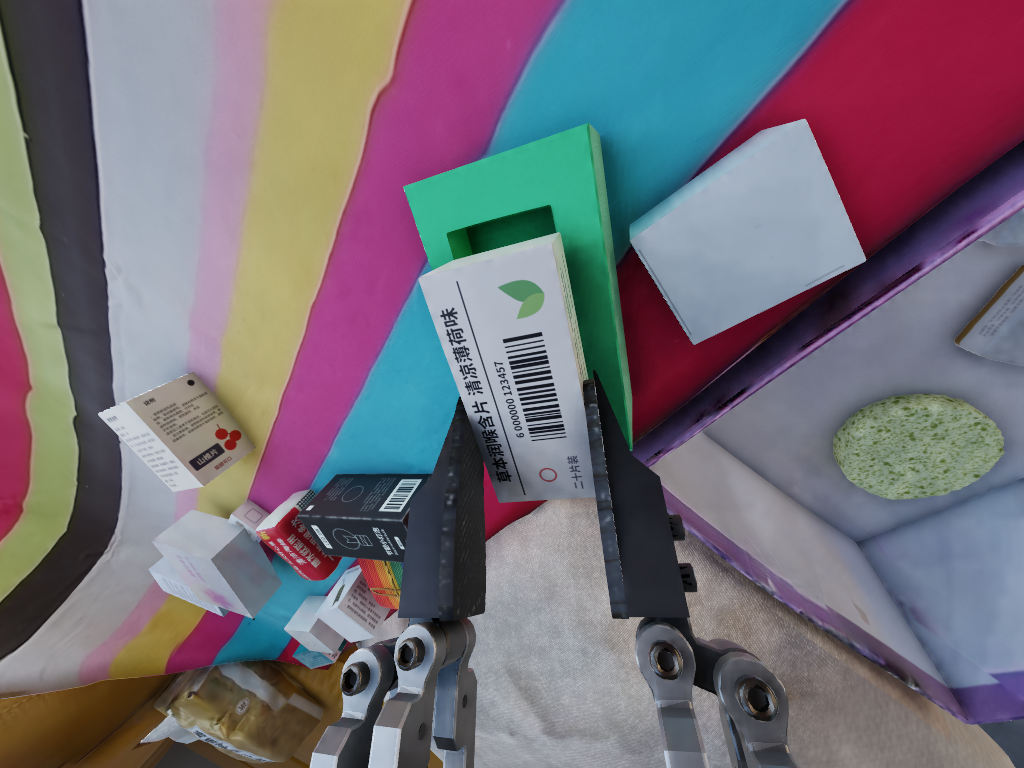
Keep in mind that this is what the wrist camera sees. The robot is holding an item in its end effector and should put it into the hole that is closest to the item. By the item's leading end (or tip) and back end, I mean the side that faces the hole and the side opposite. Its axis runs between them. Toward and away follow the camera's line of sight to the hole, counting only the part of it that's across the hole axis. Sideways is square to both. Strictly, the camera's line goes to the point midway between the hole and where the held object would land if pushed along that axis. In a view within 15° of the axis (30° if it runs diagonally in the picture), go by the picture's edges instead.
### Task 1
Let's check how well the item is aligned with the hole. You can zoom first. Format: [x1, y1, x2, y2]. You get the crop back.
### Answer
[320, 30, 780, 490]
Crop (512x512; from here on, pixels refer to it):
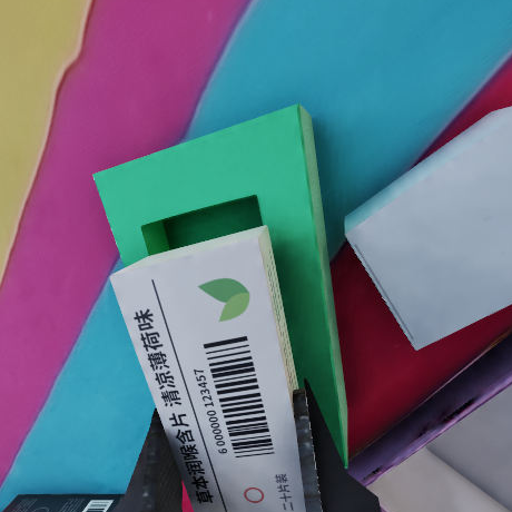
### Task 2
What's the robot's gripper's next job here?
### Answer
Swing the item's back end 3° left and 5° to the far side, pivoting on its leading end. Move the item 7 mm left and 3 mm to the near side. Then push it straight in.
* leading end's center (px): [237, 367]
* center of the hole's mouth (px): [227, 339]
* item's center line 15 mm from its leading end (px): [229, 390]
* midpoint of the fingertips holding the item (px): [232, 392]
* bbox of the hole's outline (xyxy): [138, 192, 302, 440]
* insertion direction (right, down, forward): [0.27, -0.49, 0.83]
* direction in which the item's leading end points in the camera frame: [0.19, -0.46, 0.87]
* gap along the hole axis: 6 mm
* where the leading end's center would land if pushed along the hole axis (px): [242, 358]
